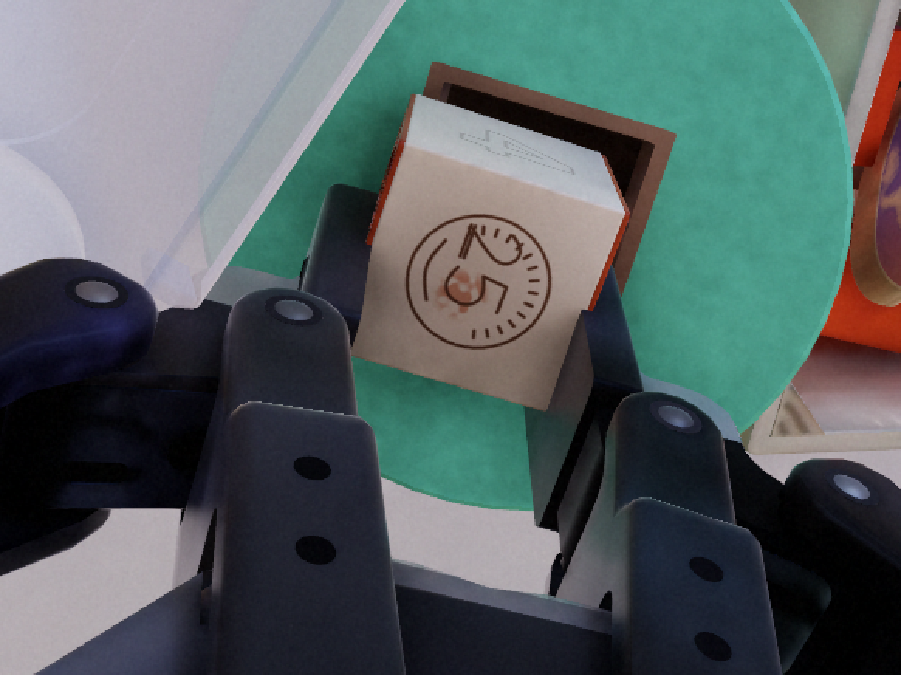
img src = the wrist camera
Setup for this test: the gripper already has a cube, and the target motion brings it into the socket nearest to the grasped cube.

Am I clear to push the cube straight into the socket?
Not yet. Swing the cube's tail end 6 deg left and 5 deg up in the image, pivoting on its leading end. Turn it 3 deg counterclockwise, as seen from its tail end. Move the cube 6 mm right. Then slide it straight in.

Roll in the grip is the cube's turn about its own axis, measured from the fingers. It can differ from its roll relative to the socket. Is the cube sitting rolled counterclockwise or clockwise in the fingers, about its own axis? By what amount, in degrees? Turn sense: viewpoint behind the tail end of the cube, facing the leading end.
clockwise, 1 deg
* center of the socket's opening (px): (518, 211)
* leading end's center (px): (477, 212)
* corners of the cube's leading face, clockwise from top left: (410, 90), (605, 153), (540, 327), (352, 270)
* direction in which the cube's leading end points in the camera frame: [-0.03, -0.30, 0.95]

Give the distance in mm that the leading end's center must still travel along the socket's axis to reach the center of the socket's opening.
Hard to tell when looking along the axis: about 0 to 14 mm. A look from the side would help.
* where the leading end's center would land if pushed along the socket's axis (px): (478, 209)
